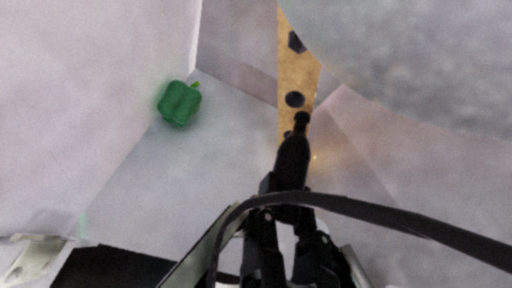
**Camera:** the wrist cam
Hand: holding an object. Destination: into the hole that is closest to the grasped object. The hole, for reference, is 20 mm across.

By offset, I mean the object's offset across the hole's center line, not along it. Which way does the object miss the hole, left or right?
right
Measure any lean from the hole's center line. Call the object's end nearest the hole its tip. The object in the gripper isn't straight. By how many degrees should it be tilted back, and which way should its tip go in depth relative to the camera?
14.2°, tip away from the camera
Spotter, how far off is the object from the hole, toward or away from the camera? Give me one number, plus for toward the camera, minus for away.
-7.1 mm
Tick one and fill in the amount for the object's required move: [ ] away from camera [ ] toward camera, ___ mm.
Toward camera, 7.1 mm
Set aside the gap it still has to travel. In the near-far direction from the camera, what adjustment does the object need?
Move it nearer the camera.
